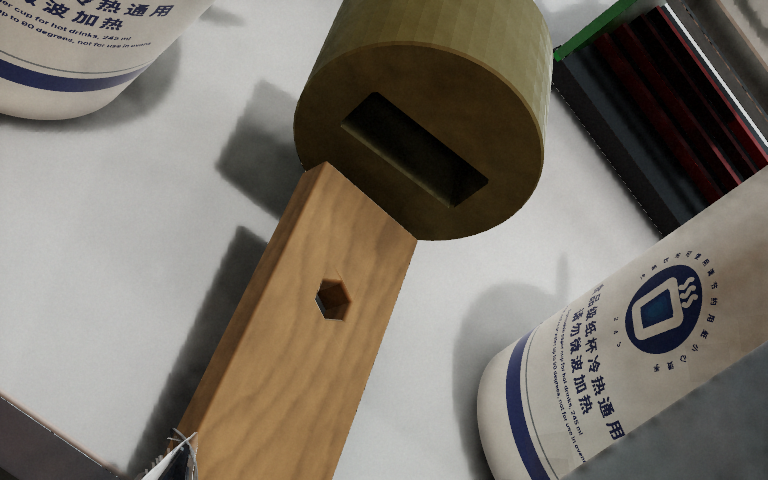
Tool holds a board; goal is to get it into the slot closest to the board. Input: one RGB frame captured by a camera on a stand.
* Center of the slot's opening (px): [415, 153]
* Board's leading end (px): [362, 206]
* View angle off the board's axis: 54°
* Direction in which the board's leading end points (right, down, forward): [0.30, -0.77, 0.57]
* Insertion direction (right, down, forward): [0.19, -0.71, 0.68]
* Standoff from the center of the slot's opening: 8.3 mm
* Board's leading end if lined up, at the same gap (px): [407, 180]
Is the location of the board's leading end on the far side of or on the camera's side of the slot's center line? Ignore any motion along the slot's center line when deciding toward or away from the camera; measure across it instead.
Far side
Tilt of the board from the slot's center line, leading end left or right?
Right
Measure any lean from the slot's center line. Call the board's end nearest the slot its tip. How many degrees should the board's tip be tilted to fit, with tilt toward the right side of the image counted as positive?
-5°
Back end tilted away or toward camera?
away
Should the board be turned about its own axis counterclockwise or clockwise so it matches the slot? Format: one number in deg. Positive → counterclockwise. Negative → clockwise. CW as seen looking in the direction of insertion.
7
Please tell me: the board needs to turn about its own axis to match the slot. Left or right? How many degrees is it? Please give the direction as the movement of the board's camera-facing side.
7° left
